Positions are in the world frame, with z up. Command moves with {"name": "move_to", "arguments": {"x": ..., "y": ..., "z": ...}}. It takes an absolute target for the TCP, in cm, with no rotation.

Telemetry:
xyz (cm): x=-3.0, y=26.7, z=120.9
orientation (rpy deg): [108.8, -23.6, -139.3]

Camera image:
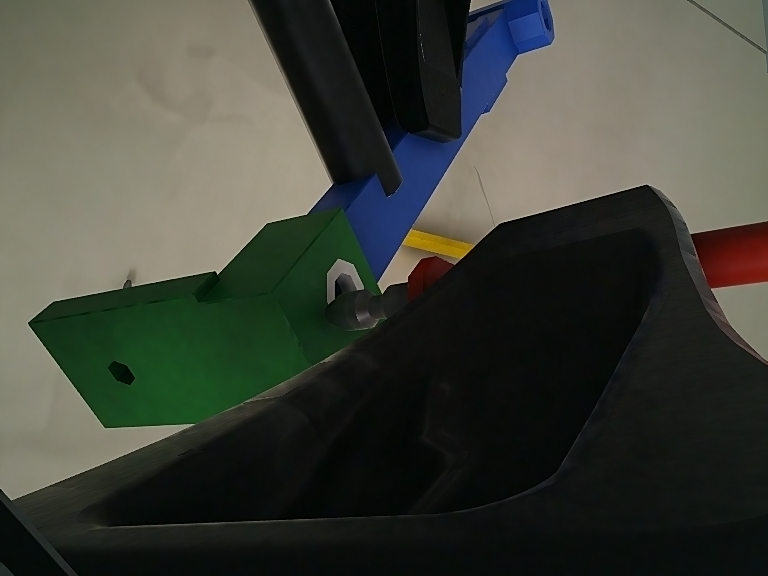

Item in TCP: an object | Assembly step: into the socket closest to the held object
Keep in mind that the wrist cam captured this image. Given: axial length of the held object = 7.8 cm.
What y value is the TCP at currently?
26.7
